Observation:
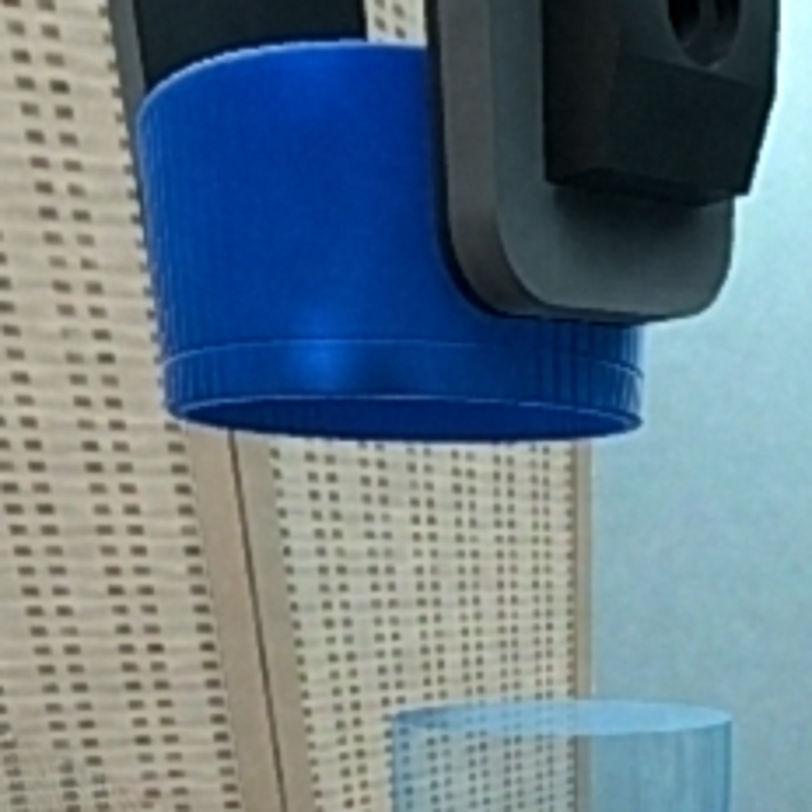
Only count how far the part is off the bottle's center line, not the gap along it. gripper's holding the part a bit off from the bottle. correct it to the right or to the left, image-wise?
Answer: to the right
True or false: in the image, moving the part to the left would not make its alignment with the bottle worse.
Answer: False
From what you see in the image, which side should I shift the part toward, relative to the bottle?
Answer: The right
